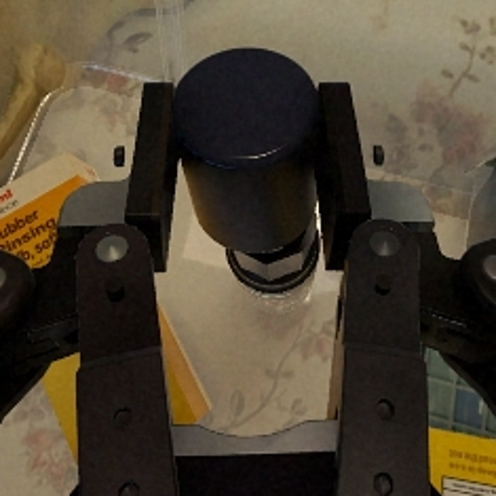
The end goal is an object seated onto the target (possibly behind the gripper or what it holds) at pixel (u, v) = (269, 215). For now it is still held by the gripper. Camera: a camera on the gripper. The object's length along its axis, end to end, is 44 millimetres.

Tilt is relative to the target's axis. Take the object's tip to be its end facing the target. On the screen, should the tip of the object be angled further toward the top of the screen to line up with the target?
Yes

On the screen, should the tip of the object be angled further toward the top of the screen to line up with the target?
Yes

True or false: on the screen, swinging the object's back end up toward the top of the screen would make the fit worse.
True

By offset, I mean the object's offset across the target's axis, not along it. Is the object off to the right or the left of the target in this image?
The left

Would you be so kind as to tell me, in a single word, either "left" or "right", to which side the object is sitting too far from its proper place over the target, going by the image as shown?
left

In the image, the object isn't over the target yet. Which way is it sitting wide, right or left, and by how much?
Left, 3 mm

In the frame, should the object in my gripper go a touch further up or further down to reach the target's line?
down

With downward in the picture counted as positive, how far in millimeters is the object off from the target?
-2 mm
